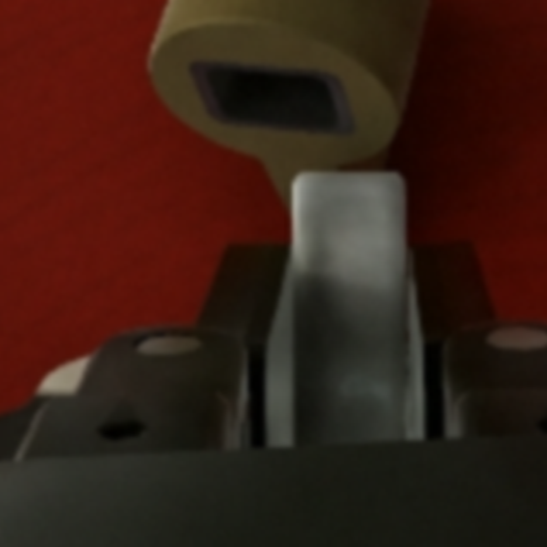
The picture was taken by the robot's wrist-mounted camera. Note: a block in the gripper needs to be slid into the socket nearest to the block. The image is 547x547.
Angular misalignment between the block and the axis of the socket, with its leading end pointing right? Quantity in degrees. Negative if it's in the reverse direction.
-13.5

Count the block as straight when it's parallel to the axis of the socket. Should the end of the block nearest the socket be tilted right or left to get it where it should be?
right

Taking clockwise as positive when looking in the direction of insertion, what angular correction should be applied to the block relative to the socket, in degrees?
-11.0°

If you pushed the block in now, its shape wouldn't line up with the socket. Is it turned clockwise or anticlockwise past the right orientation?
It's turned clockwise past it.

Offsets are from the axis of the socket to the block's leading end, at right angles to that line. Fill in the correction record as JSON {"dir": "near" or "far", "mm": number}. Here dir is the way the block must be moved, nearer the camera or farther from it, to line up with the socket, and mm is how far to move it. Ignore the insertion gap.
{"dir": "near", "mm": 7.5}

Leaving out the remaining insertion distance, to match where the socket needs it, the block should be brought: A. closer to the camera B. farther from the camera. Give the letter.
A

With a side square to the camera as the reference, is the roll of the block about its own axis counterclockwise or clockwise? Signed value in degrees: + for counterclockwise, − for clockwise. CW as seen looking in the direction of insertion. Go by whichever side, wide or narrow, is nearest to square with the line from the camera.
-0.5
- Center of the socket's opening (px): x=273, y=98
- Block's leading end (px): x=348, y=182
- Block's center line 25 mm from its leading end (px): x=349, y=411
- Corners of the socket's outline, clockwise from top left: x=202, y=66, x=326, y=77, x=342, y=129, x=223, y=118
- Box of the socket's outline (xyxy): [202, 66, 342, 129]
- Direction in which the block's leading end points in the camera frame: [-0.03, -0.87, 0.49]
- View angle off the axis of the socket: 59.5°
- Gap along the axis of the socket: 3.3 mm
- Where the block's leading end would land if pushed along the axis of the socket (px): x=355, y=156
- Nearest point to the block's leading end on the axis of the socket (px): x=265, y=125
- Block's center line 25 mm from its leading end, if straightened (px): x=294, y=397
